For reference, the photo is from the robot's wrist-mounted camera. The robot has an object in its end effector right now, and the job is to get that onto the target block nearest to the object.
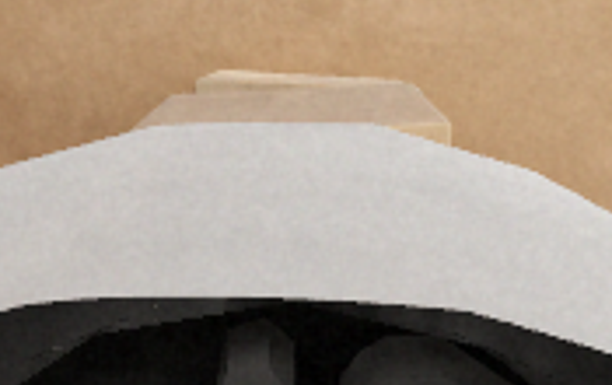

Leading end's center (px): [299, 211]
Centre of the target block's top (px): [303, 199]
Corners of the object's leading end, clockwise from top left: [169, 94], [412, 81], [417, 317], [195, 331]
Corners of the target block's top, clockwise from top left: [191, 78], [424, 90], [408, 312], [188, 304]
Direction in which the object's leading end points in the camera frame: [-0.05, -0.30, 0.95]

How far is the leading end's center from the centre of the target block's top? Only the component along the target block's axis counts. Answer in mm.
Unclear from nearly end-on: about 0 to 22 mm. A look from the side would settle it.
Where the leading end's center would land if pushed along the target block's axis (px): [300, 203]
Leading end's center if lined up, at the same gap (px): [303, 206]

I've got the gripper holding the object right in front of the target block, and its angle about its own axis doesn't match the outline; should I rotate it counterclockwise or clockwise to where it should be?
Rotate it 6° clockwise.

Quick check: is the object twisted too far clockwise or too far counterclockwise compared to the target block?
counterclockwise

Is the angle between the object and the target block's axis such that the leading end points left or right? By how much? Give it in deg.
0 degrees

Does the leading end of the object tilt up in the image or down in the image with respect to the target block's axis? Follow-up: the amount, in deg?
4 degrees up
